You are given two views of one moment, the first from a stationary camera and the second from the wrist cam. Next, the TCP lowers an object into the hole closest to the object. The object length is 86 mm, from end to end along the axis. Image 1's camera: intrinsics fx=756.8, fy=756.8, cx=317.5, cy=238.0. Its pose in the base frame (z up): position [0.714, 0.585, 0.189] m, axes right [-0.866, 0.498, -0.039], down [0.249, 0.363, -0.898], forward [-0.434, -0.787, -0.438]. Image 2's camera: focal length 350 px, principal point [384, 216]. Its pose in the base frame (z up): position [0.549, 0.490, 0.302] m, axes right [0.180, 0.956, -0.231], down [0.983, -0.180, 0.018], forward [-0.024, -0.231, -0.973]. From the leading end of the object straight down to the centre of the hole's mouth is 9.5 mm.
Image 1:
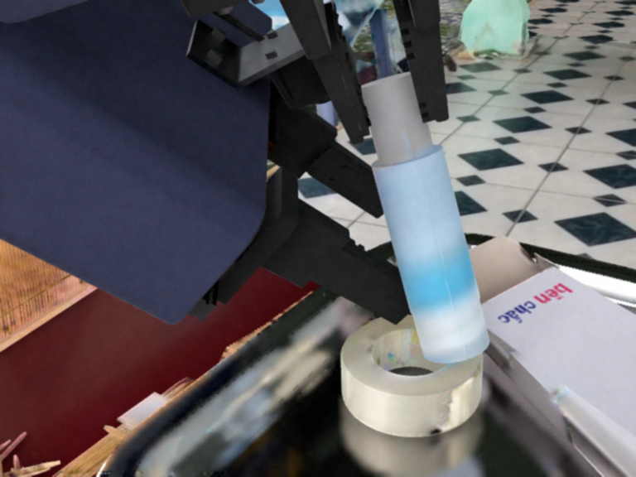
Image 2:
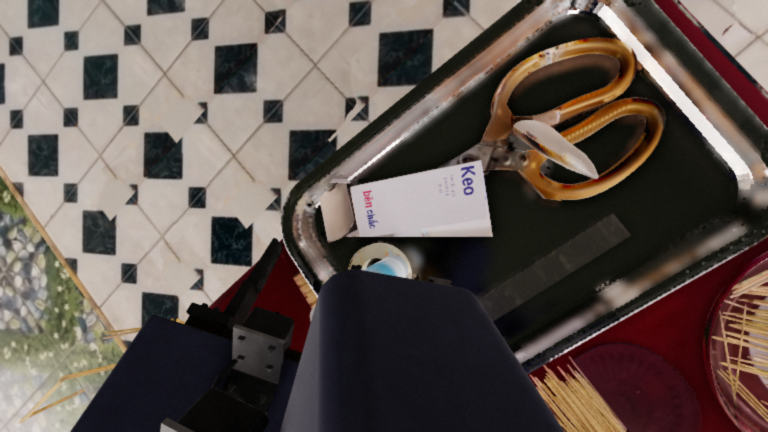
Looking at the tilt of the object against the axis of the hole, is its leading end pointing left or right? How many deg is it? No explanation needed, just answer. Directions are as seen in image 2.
right, 15 degrees
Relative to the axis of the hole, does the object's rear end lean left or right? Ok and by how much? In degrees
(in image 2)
left, 15 degrees
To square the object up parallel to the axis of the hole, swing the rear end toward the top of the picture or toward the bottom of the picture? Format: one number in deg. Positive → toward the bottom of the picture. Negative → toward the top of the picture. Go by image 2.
-10
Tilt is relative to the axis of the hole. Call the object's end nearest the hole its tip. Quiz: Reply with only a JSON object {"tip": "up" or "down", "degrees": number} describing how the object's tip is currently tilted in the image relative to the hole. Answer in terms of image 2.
{"tip": "up", "degrees": 10}
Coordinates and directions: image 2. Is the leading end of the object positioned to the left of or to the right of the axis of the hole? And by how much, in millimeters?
right, 15.6 mm
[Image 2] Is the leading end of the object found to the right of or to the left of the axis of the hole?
right
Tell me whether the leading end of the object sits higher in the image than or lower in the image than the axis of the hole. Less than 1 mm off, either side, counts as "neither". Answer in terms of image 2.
higher
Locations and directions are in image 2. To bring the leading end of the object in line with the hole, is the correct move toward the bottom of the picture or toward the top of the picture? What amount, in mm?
down, 7.9 mm
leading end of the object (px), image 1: [456, 347]
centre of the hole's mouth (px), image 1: [411, 351]
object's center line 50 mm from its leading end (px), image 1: [417, 197]
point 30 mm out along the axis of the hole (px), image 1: [412, 272]
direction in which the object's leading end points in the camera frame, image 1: [0.28, 0.93, 0.25]
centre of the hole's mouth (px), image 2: [377, 275]
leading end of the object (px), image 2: [394, 268]
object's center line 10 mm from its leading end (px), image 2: [388, 273]
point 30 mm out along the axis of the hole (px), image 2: [366, 284]
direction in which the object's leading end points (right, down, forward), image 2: [0.46, -0.18, 0.87]
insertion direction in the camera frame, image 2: [0.23, -0.02, 0.97]
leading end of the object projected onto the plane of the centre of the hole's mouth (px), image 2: [397, 266]
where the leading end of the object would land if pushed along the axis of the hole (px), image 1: [454, 371]
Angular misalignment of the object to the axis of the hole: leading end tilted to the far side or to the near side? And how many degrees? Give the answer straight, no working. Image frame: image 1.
near side, 9 degrees
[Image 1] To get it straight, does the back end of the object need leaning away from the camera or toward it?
Toward the camera
